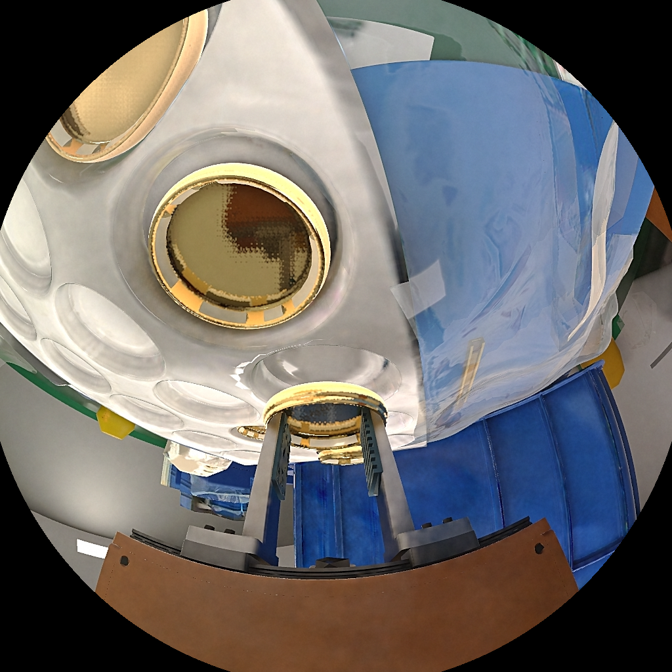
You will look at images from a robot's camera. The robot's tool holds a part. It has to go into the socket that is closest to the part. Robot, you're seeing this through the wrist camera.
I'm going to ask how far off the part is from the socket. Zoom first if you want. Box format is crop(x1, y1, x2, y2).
crop(210, 250, 460, 500)
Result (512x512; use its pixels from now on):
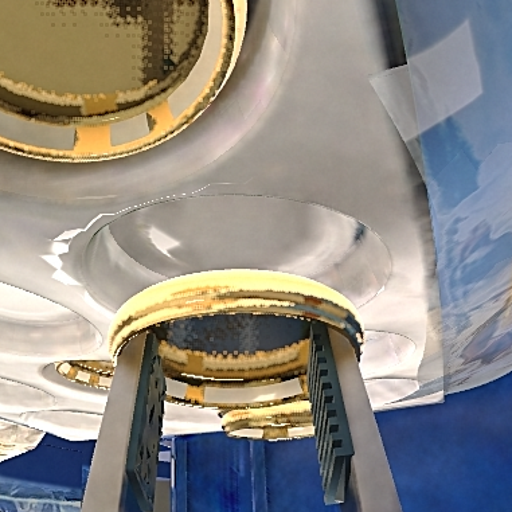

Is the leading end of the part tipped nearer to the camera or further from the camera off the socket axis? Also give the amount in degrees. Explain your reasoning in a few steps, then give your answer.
If it were straight, the part would be seen about 70° from end-on
It's seen about 63° from end-on
Its tail end leans 70 - 63 = 7° nearer to the camera, so its leading end points further from the camera
Answer: 7° further

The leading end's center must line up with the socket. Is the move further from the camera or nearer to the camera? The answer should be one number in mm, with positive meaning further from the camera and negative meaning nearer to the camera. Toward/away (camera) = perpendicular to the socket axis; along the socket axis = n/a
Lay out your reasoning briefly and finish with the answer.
Leading end at (236, 334), socket at (236, 286)
Gap along the axis ≈ 12.5 mm
Pushed straight in, it lands at (234, 293)
Its miss has a component of 6.1 px further from the camera
Scale that way ≈ 1.51 px/mm
Offset = 6.1 / 1.51 = 4.0 mm
Answer: -4.0

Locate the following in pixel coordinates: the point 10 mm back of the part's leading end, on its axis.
(237, 368)

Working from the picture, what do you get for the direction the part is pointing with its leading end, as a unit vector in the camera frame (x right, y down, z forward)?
[-0.05, -0.70, 0.71]
